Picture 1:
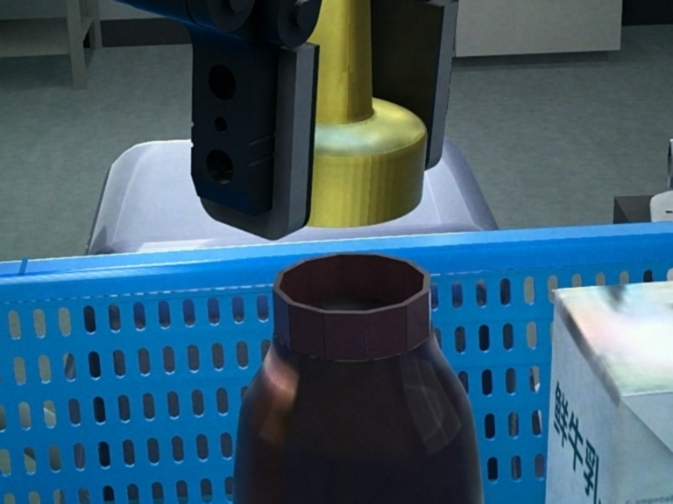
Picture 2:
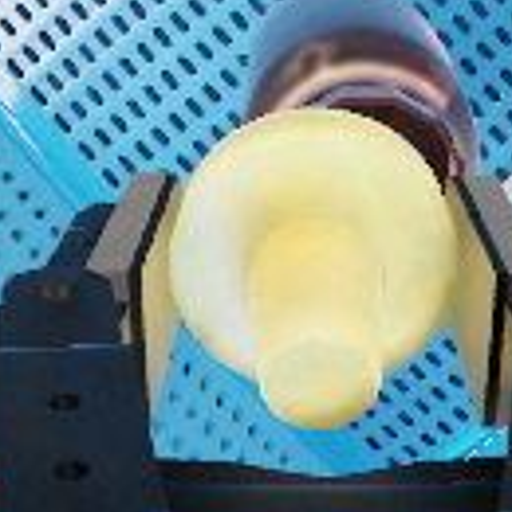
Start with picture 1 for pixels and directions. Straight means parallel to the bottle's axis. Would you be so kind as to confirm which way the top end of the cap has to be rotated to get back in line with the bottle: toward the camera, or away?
Away
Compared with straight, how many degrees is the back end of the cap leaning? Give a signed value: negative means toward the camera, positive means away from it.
-2°
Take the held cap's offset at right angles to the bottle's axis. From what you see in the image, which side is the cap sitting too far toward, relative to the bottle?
The left
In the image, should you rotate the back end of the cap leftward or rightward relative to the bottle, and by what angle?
Leftward, 5°
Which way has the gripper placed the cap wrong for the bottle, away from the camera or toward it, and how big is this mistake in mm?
Toward the camera, 8.0 mm.
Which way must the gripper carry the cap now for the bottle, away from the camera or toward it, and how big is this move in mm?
Away from the camera, 8.0 mm.
